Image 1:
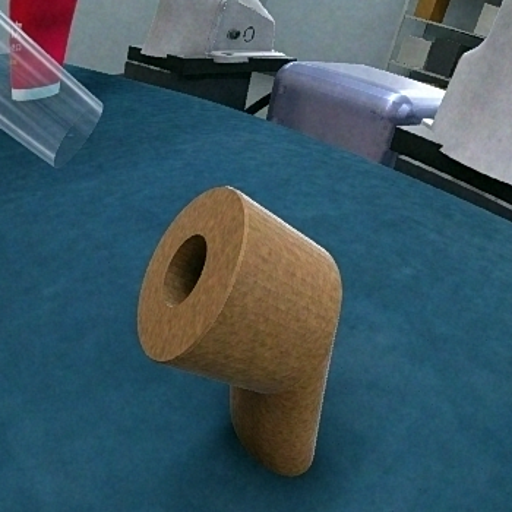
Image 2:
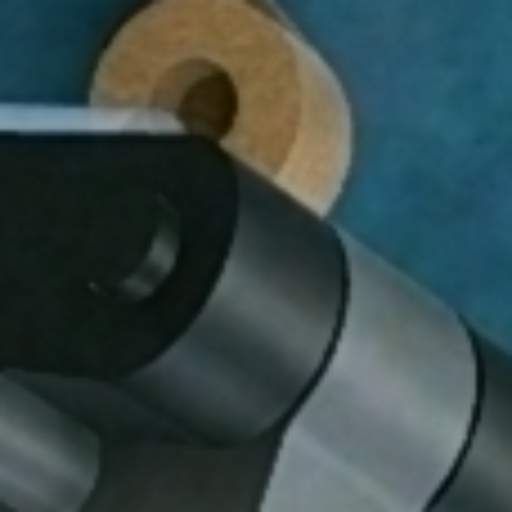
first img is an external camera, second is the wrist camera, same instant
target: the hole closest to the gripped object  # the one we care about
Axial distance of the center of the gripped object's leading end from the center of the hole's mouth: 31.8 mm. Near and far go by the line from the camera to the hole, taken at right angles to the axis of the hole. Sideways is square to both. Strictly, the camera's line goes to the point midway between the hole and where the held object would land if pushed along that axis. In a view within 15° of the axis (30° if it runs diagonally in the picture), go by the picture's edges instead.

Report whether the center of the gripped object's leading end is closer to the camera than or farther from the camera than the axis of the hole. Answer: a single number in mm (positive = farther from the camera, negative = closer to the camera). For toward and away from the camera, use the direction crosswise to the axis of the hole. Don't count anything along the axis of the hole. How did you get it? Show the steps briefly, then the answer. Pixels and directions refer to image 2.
Image 2: leading end at (152, 148), hole at (193, 104)
Image 1: leading end at (77, 134), hole at (183, 269)
Let g be the gap along the axis, d the offset away from image 2's camera, and s the offset downward in image 2
s ≈ 8.5 mm
In image 2 it looks 1.9 mm out along the axis: 0.38 g + 0.93 d - 0.03 s = 1.9
In image 1 it looks 24.2 mm out along the axis: 0.89 g + 0.04 d - 0.45 s = 24.2
Solving: g = 32.0 mm, d = -10.7 mm
=> -10.7

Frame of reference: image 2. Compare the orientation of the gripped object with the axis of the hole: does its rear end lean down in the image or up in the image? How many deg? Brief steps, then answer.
Leading end at (152, 148)
10 mm back along its center line: (127, 149)
If it were straight, that would be at (127, 134)
The difference has a component of 12.5 px down in the image
At about 7.51 px/mm, that's 12.5 / 7.51 = 1.7 mm
Its rear end leans asin(1.7 / 10) = 10° that way, so its leading end points up in the image
=> 10° down

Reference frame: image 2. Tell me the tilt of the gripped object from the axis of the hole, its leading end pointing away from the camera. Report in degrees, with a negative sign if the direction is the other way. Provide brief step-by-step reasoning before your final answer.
Leading end at (152, 148)
10 mm back along its center line: (127, 149)
If it were straight, that would be at (127, 134)
The difference has a component of 6.1 px closer to the camera
At about 6.8 px/mm, that's 6.1 / 6.8 = 0.9 mm
Its rear end leans asin(0.9 / 10) = 5° that way, so its leading end points farther from the camera
=> 5

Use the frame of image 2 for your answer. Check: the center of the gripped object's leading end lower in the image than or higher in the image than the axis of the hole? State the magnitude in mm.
8.5 mm lower
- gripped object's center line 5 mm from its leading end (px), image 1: (53, 115)
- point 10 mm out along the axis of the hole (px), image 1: (140, 249)
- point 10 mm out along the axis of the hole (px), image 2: (172, 90)
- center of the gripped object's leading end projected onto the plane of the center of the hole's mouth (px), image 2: (223, 189)
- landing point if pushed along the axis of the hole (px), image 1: (230, 227)
